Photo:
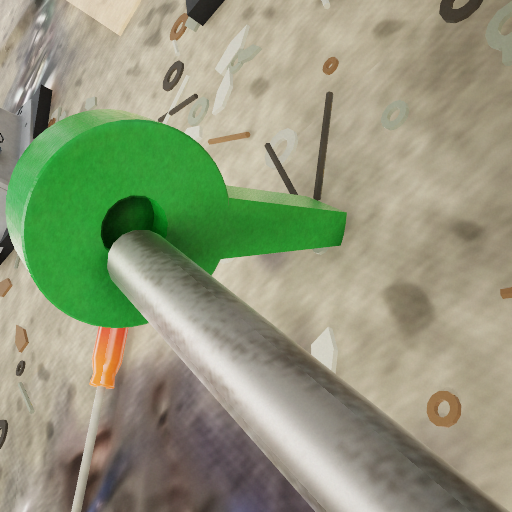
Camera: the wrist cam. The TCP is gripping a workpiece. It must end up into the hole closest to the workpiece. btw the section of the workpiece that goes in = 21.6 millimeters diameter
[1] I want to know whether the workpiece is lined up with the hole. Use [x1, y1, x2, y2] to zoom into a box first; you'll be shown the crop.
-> [30, 160, 240, 370]
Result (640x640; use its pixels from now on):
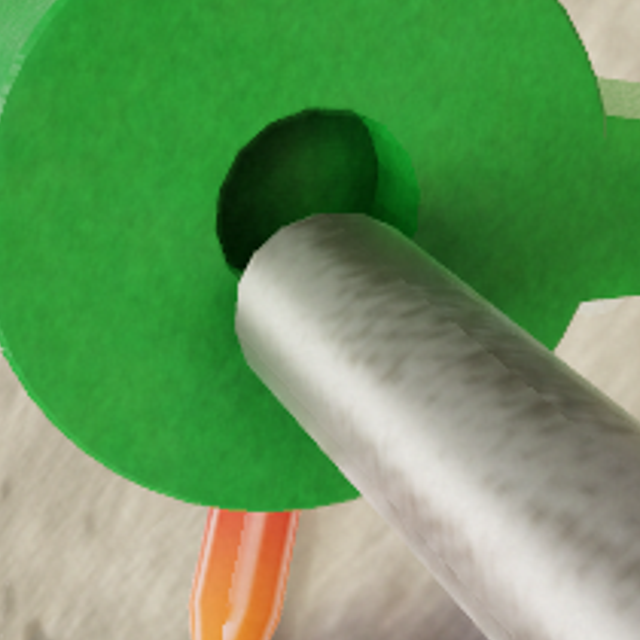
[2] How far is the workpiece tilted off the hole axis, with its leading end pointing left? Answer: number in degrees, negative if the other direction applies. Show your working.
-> Leading end at x=324, y=299
50 mm back along its center line: x=518, y=483
If it were straight, that would be at x=514, y=473
The difference has a component of 3.7 px right
At about 10.56 px/mm, that's 3.7 / 10.56 = 0.4 mm
Its back end leans asin(0.4 / 50) = 0° that way
So: 0
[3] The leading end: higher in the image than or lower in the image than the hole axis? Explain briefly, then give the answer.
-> Leading end at x=324, y=299, hole at x=320, y=211
Gap along the axis ≈ 0.8 mm
Pushed straight in, it lands at x=321, y=296
Its miss has a component of 85.2 px down in the image
Scale that way ≈ 8.6 px/mm
Offset = 85.2 / 8.6 = 9.9 mm
So: Lower
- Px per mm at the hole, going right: 8.9
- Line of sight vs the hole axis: 25°
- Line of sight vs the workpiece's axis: 28°
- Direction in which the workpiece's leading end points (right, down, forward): [-0.50, -0.32, 0.80]
